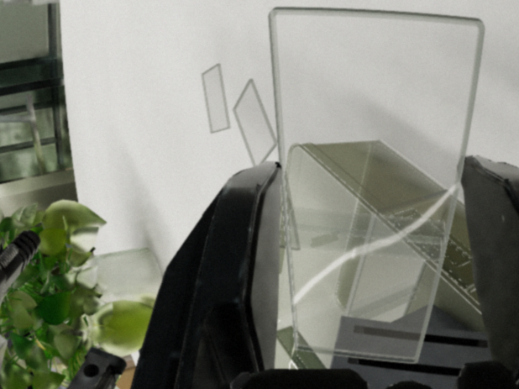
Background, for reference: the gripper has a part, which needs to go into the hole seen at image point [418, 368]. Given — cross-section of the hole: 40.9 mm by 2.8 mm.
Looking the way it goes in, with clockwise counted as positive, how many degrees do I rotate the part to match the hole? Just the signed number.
+2
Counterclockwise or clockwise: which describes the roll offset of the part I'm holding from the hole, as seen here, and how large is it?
Counterclockwise, 2°.
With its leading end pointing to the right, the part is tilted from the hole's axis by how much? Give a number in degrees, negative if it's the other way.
0
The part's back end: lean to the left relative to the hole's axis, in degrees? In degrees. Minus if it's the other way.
0
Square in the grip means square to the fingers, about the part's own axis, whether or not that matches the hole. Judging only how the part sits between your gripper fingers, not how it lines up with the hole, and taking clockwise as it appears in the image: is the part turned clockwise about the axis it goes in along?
Yes
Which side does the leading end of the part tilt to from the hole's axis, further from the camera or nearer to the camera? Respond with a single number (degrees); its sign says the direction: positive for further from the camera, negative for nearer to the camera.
-1
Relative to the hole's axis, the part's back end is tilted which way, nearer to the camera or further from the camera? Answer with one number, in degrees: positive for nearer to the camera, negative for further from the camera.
-1
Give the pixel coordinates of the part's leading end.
[355, 355]
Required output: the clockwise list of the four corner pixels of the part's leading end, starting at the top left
[295, 345], [417, 359], [417, 364], [294, 350]
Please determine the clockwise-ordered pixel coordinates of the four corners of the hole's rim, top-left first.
[358, 356], [478, 370], [478, 377], [357, 363]
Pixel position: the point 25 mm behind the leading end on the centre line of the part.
[359, 309]
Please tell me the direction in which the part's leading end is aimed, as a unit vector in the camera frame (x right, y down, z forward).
[0.04, 0.79, 0.61]
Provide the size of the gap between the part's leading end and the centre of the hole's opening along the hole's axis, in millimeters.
5.0
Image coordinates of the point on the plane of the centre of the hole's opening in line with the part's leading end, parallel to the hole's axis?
[355, 363]
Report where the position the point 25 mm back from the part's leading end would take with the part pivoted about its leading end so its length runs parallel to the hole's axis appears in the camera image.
[360, 310]
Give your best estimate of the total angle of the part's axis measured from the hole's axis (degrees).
1
